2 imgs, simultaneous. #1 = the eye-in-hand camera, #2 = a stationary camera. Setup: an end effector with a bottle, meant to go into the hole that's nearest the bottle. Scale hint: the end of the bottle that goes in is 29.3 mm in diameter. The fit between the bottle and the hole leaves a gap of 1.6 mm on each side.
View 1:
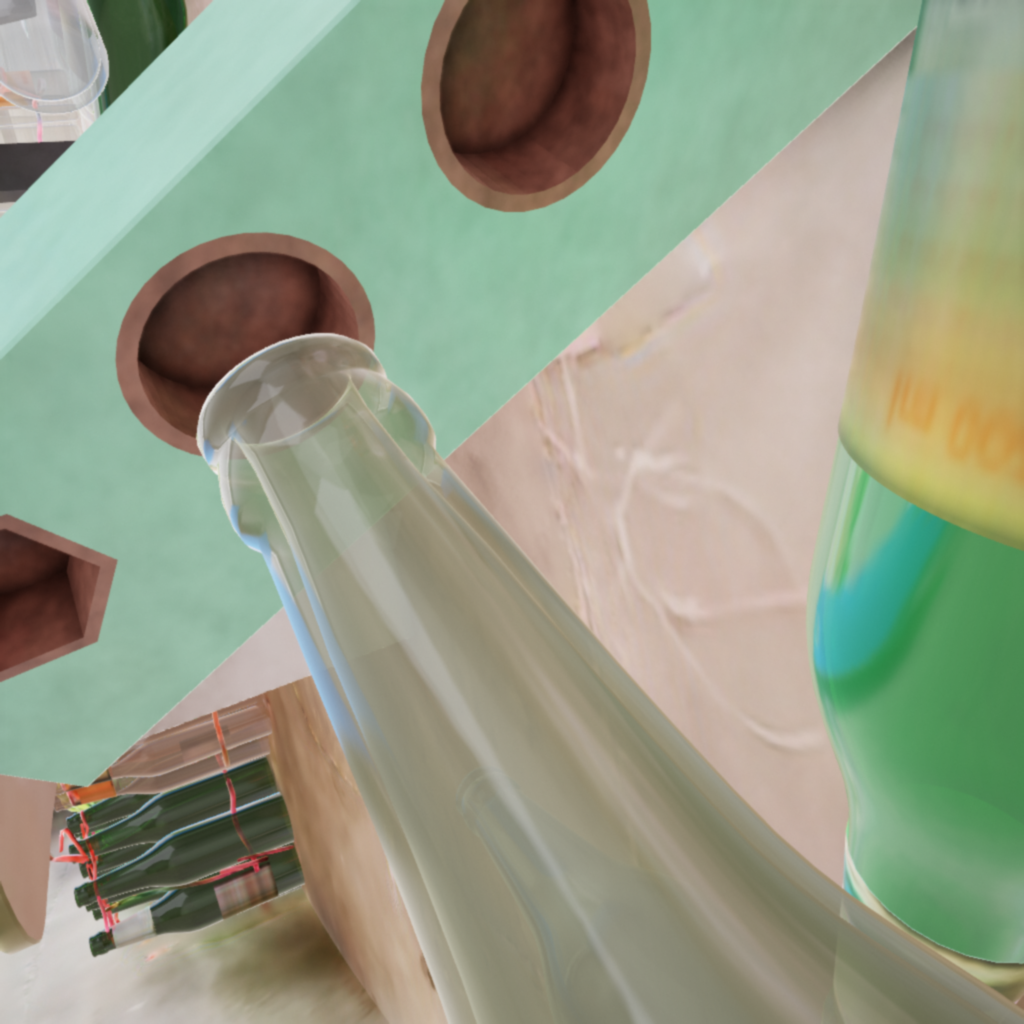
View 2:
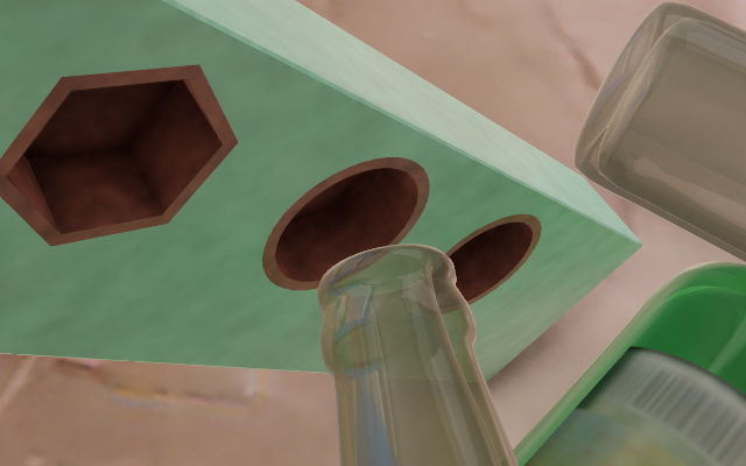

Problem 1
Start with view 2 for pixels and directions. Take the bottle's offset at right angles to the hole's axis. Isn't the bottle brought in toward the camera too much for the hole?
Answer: No
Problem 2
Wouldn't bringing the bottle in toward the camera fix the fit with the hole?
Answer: Yes
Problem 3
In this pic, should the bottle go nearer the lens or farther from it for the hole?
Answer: Nearer
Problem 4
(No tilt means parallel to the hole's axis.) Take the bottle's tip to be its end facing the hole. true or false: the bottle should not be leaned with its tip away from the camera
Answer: false
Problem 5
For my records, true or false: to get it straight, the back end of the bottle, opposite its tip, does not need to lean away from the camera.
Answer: True
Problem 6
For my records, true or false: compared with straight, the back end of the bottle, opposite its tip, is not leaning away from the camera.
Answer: False
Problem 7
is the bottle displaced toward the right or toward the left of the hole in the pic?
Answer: toward the right
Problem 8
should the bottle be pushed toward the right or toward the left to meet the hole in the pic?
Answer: toward the left
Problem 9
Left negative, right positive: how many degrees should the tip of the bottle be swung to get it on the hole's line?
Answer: -20°
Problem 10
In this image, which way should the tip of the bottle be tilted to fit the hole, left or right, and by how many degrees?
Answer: Left, 20 degrees
